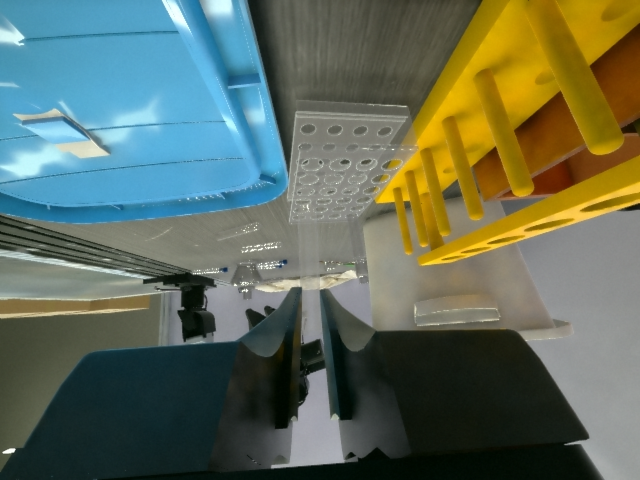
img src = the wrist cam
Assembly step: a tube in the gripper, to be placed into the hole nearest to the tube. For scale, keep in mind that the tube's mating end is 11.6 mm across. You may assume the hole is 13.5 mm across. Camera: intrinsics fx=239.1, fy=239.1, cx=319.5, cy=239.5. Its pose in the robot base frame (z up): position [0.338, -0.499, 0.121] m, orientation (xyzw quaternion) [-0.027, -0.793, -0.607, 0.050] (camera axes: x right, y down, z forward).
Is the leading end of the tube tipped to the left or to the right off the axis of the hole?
right
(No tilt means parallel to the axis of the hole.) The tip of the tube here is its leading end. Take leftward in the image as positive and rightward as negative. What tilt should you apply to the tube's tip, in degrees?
4°
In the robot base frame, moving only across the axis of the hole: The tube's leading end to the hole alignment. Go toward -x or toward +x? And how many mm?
-x, 6.2 mm
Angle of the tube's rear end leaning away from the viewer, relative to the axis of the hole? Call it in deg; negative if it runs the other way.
10
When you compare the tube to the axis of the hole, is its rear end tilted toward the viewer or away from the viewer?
away
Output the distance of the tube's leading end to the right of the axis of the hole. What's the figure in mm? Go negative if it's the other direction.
-6.2
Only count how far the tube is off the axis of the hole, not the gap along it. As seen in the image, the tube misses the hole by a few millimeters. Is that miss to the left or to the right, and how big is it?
To the left, 6.2 mm
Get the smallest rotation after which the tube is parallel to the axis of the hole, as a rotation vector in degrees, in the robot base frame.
[10, -4, 0]
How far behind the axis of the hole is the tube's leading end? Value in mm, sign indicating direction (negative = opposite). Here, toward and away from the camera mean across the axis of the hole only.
0.2
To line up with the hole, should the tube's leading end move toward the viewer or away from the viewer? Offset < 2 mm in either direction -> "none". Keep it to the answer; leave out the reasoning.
none
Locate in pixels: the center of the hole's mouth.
(312, 165)
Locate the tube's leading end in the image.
(306, 203)
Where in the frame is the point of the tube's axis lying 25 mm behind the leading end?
(308, 243)
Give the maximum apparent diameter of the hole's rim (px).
21 px
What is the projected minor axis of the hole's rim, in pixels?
12 px
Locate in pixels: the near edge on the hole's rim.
(312, 158)
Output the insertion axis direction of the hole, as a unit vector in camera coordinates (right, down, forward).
[-0.11, -0.96, 0.26]
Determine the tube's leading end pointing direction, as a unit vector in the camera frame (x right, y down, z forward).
[-0.04, -0.99, 0.09]
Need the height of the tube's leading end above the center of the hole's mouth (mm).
25.9 mm
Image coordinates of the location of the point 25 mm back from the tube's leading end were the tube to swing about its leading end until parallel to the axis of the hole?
(310, 242)
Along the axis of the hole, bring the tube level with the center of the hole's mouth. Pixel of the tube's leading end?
(302, 166)
